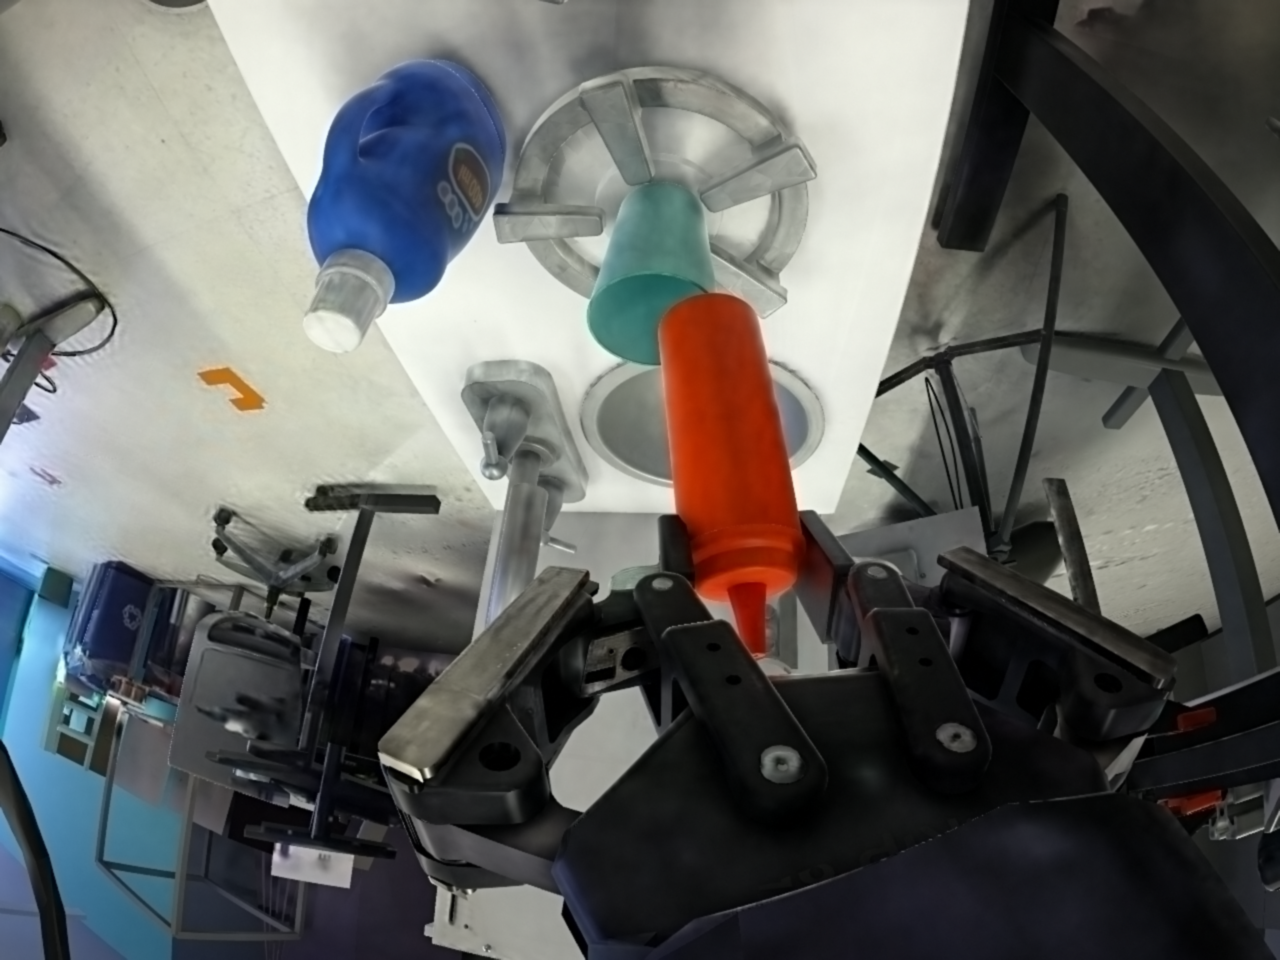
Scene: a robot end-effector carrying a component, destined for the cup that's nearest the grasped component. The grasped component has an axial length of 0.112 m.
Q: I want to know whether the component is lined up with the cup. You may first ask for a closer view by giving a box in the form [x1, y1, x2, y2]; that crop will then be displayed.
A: [330, 140, 920, 730]
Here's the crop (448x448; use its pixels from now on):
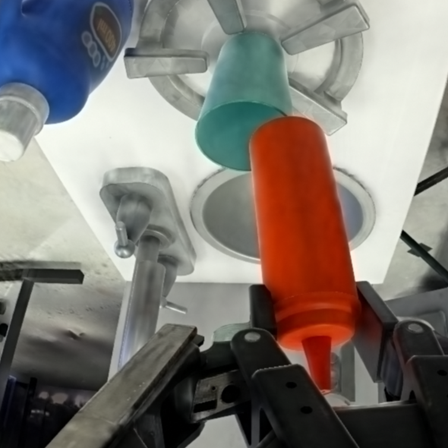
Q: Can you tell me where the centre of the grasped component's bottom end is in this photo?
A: [287, 142]
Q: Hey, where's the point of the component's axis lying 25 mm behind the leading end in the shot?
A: [294, 185]
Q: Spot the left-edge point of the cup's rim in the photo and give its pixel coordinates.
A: [197, 137]
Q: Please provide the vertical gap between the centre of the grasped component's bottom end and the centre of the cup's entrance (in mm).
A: 7.2
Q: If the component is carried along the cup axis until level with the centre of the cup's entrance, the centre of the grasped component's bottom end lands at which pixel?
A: [287, 131]
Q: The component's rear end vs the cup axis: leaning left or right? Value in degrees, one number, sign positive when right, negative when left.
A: 7
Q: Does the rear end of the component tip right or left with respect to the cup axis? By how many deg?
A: 7 degrees right
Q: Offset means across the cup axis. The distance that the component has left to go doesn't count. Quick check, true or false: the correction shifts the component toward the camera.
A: False
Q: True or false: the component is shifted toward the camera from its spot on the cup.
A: True
